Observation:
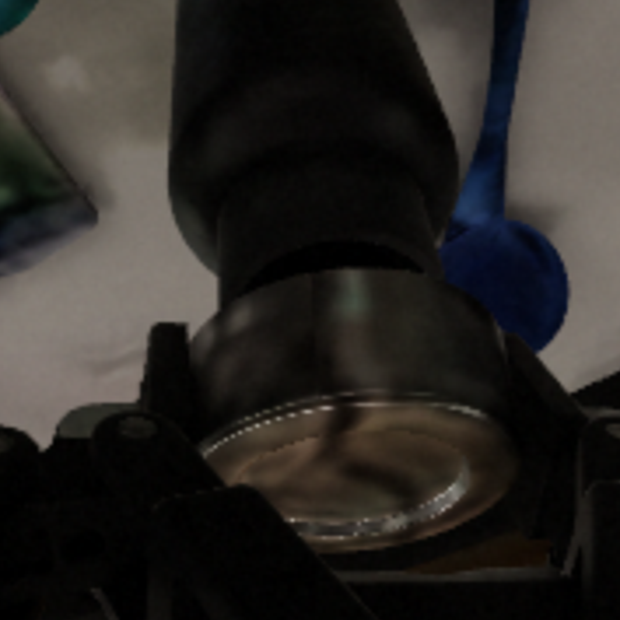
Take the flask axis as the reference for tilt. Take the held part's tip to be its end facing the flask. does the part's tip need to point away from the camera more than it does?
yes
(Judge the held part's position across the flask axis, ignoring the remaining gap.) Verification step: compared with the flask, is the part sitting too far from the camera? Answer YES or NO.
NO
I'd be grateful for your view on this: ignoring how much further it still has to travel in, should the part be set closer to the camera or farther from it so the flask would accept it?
farther
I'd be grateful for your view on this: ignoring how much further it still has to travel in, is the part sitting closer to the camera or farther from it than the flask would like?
closer
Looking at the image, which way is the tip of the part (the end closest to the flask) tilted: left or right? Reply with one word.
right
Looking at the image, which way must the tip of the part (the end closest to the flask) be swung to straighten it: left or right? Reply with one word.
left
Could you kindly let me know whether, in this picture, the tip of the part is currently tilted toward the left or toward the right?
The tip is tilted toward the right.
